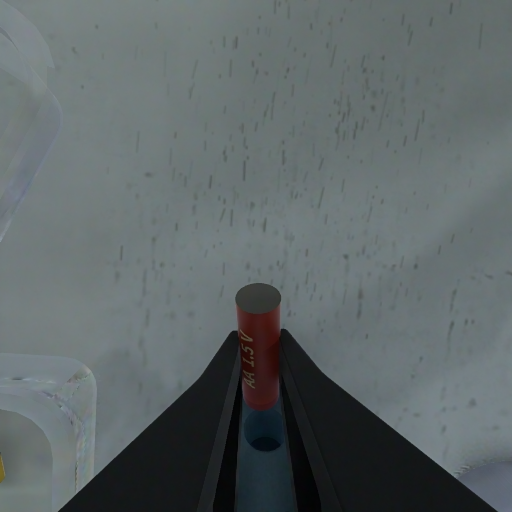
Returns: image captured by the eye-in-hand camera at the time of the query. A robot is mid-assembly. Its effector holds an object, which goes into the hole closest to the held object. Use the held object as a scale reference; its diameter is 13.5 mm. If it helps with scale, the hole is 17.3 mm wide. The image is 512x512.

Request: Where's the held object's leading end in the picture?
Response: (260, 395)
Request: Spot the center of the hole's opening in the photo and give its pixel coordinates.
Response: (265, 428)
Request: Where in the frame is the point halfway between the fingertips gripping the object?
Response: (259, 343)
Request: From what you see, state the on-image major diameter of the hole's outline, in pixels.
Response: 44 px
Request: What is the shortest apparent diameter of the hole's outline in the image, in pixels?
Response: 43 px
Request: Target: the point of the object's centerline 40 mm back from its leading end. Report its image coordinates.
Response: (258, 320)
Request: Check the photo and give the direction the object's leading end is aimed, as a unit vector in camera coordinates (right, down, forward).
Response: [0.03, 0.83, 0.56]
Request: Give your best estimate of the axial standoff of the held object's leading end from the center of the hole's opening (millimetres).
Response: 16.4 mm
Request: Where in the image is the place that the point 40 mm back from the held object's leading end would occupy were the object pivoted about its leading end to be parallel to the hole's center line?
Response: (260, 320)
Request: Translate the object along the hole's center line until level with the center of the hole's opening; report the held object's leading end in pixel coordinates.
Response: (261, 418)
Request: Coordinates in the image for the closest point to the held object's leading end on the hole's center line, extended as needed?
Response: (265, 405)
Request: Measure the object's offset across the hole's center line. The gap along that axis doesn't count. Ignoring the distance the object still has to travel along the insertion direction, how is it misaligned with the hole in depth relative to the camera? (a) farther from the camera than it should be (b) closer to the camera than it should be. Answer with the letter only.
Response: a
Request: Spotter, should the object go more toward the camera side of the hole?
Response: Yes
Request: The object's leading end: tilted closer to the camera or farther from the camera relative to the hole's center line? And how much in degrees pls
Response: 0°
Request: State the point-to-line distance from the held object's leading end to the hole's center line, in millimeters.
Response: 4.3 mm
